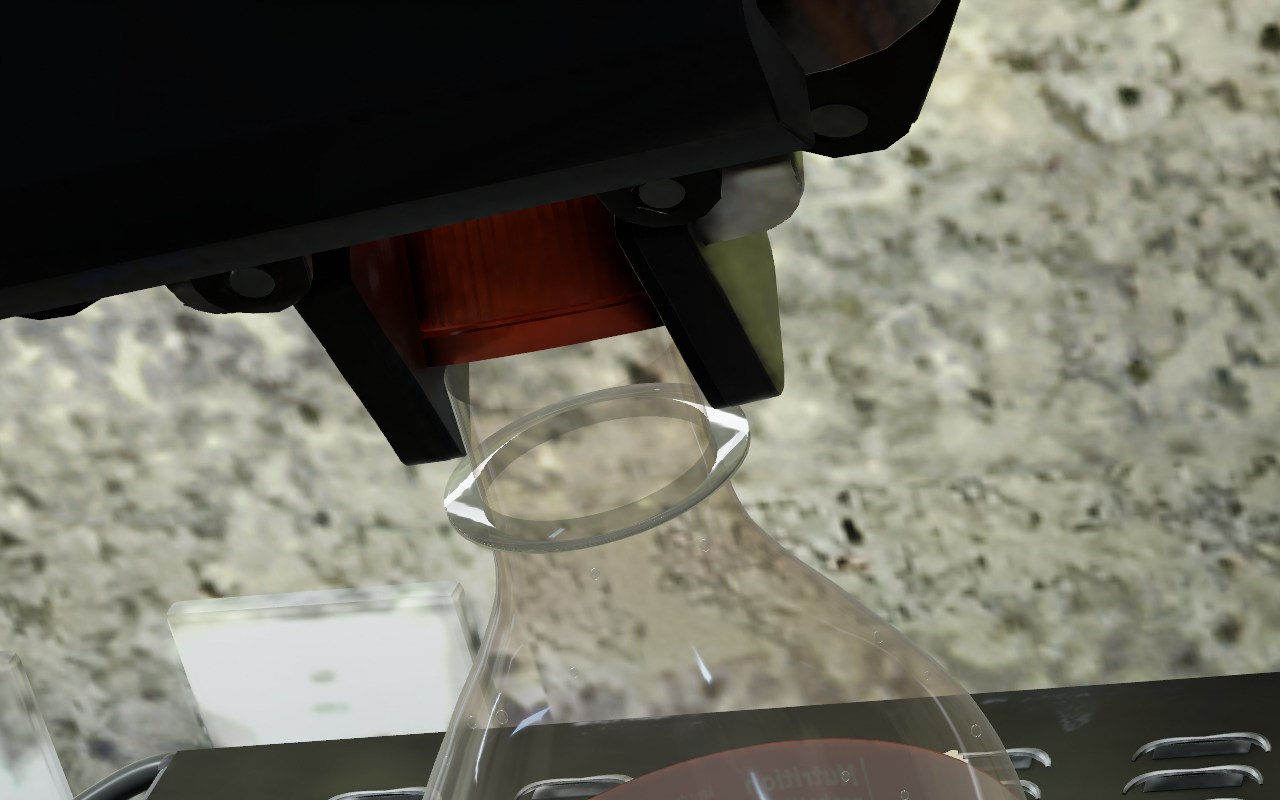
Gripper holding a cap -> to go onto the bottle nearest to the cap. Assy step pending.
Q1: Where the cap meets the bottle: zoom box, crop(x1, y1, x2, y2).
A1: crop(210, 40, 850, 680)
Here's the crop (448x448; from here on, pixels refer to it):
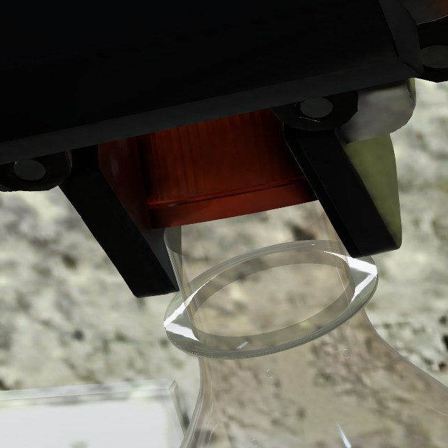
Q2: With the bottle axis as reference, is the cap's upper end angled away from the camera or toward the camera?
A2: away
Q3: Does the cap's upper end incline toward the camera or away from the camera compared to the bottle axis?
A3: away
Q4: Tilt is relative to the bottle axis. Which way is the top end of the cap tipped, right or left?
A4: It's tipped right.
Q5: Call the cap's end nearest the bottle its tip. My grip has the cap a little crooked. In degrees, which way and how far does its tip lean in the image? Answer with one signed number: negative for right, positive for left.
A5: 6°
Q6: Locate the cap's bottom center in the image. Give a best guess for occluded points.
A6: [249, 209]
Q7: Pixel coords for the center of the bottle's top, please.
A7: [268, 292]
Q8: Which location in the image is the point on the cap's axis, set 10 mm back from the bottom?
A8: [236, 143]
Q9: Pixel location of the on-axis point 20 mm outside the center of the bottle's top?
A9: [233, 174]
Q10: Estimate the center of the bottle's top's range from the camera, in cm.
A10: 41.0 cm
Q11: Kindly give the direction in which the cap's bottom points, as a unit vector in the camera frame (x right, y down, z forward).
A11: [0.18, 0.98, 0.06]
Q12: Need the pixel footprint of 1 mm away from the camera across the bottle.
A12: 3.0
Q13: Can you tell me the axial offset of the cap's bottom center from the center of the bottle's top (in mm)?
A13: 14 mm
